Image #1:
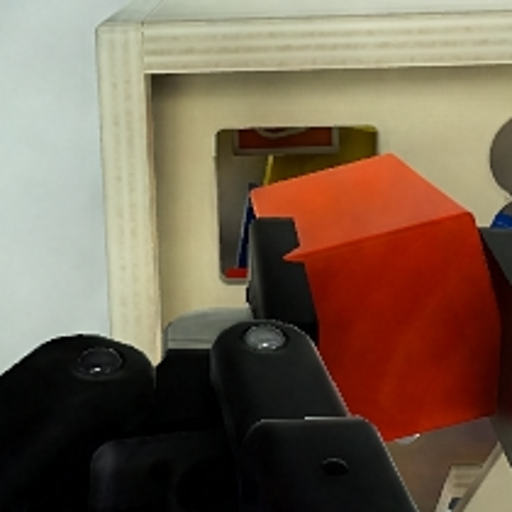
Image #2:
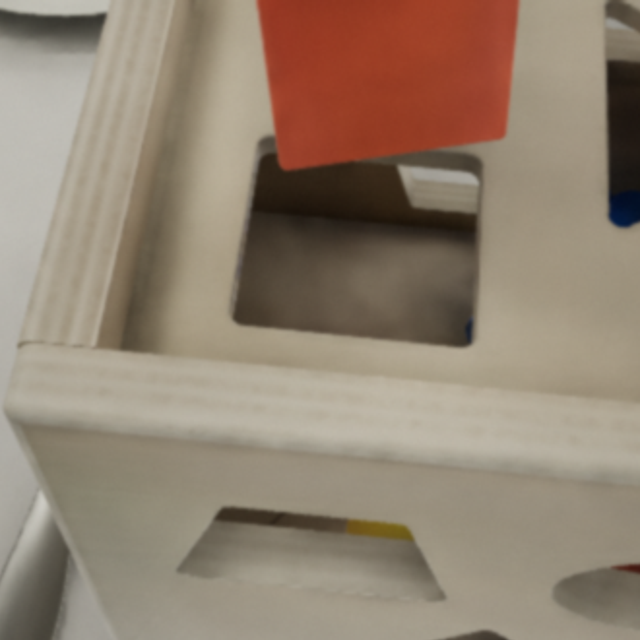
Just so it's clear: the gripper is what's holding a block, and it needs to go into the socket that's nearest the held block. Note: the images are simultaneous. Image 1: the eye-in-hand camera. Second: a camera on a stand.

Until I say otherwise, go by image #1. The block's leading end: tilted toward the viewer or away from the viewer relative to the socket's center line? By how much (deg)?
5° away
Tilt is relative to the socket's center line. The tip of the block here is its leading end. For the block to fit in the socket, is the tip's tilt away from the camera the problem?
Yes
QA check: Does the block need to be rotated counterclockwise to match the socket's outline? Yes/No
No
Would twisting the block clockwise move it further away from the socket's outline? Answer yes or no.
No
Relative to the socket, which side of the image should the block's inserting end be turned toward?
Right
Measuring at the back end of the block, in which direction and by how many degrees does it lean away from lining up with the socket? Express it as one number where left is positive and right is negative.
-4°
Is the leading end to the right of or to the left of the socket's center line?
right
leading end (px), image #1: (340, 241)
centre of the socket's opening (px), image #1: (297, 206)
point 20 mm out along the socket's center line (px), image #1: (300, 234)
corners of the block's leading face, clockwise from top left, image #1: (248, 189), (393, 149), (431, 293), (287, 332)
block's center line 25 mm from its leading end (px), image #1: (359, 273)
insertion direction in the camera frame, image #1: [0.05, -0.17, 0.98]
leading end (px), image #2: (377, 80)
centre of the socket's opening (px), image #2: (361, 235)
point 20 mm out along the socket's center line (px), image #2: (369, 146)
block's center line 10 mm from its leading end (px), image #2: (375, 20)
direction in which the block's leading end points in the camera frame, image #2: [0.06, 0.56, 0.83]
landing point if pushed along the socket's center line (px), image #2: (366, 196)
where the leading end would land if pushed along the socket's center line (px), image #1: (332, 206)
